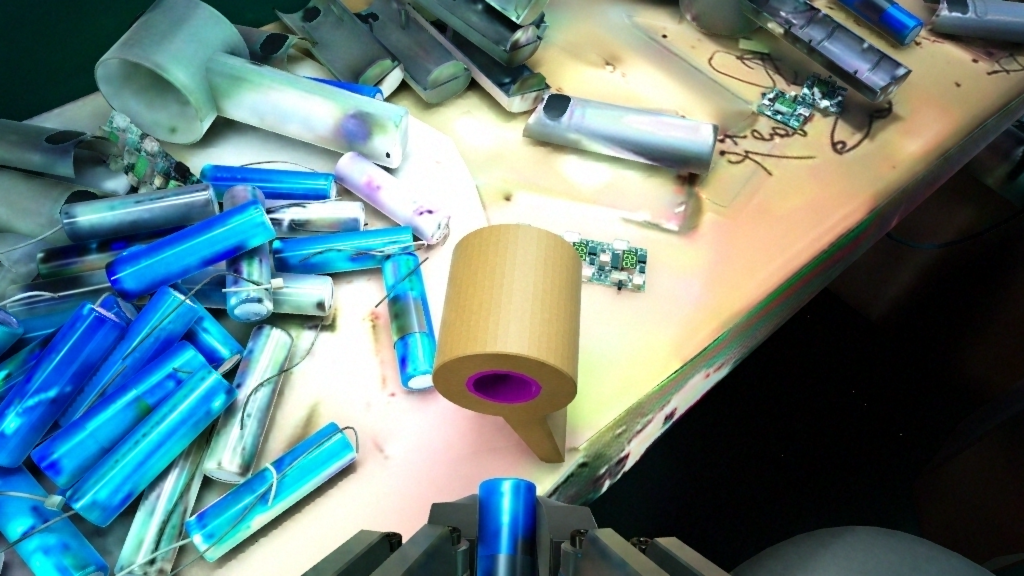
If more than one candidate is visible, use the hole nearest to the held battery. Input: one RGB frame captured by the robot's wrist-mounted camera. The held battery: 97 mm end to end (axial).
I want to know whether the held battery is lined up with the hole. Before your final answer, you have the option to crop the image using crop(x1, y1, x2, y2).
crop(340, 286, 630, 576)
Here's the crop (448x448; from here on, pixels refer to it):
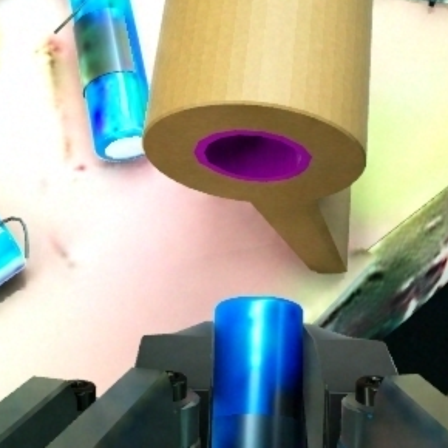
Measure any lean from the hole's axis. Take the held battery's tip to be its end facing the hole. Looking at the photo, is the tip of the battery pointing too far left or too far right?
It's pointing too far left.
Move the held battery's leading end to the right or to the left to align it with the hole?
left
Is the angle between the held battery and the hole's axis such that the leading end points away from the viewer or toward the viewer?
toward
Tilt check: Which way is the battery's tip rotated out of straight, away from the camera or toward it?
The tip is rotated 4° toward the camera.
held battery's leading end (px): x=258, y=306
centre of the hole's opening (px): x=253, y=157
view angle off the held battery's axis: 76°
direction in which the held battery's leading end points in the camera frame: [0.02, -0.87, 0.50]
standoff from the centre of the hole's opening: 3.23 cm
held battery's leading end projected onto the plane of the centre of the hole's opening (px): x=272, y=160
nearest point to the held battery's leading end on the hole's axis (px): x=238, y=303
